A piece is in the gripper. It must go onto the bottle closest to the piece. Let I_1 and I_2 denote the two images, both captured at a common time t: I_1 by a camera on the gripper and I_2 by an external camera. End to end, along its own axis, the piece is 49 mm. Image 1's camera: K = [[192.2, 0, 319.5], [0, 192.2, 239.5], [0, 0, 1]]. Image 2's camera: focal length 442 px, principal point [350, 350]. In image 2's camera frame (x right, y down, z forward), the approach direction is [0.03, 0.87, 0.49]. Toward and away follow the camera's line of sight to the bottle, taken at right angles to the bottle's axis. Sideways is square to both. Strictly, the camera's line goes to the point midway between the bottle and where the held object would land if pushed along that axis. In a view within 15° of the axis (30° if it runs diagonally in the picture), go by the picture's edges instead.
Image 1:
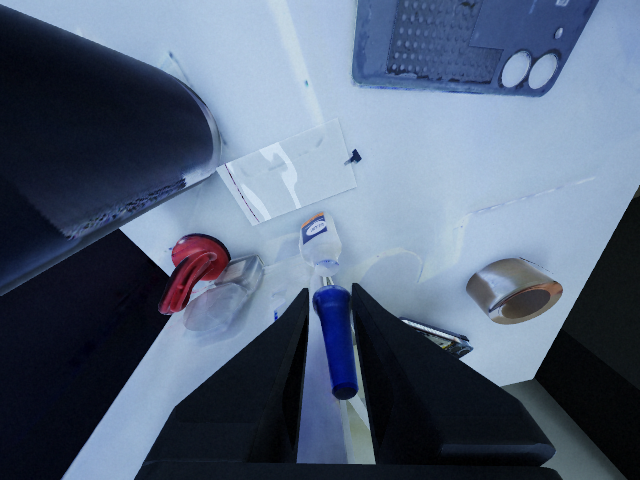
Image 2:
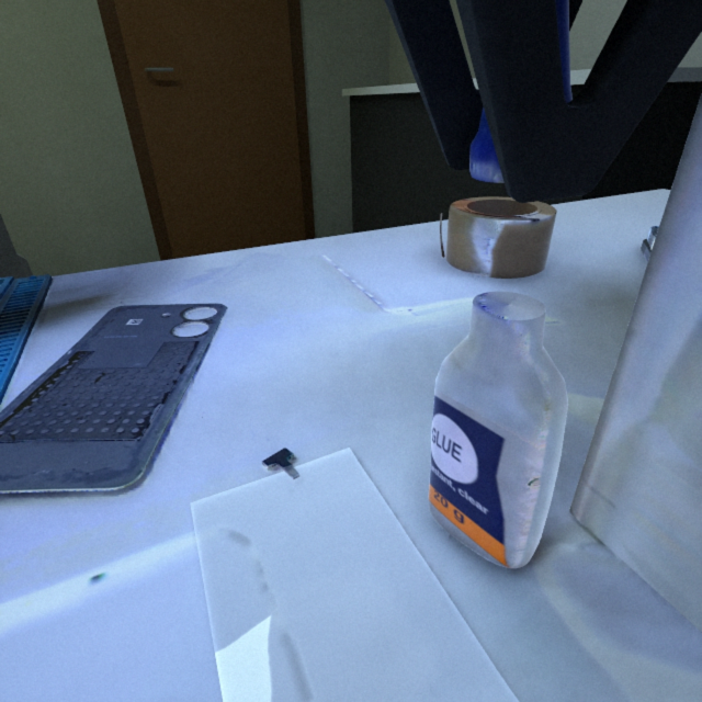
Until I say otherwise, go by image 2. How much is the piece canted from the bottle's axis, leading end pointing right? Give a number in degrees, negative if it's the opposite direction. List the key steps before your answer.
Leading end at [522, 170]
10 mm back along its center line: [525, 115]
If it were straight, that would be at [531, 115]
The difference has a component of 5.2 px left
At about 5.49 px/mm, that's 5.2 / 5.49 = 0.9 mm
Its tail end leans asin(0.9 / 10) = 5° that way, so its leading end points right
Answer: 5

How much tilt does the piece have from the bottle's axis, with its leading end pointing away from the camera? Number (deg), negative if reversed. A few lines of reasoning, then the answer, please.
If it were straight, the piece would be seen about 83° from end-on
It's seen about 79° from end-on
Its tail end leans 83 - 79 = 4° closer to the camera, so its leading end points farther from the camera
Answer: 4
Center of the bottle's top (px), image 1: [327, 268]
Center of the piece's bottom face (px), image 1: [331, 299]
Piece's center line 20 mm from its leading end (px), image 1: [336, 327]
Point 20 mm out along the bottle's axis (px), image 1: [330, 288]
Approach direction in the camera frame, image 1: [-0.08, -0.52, 0.85]
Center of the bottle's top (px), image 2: [508, 304]
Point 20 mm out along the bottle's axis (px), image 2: [522, 219]
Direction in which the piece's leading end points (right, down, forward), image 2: [0.14, 0.84, 0.52]
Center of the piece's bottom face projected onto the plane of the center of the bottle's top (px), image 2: [501, 305]
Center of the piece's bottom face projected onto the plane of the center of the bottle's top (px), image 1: [326, 266]
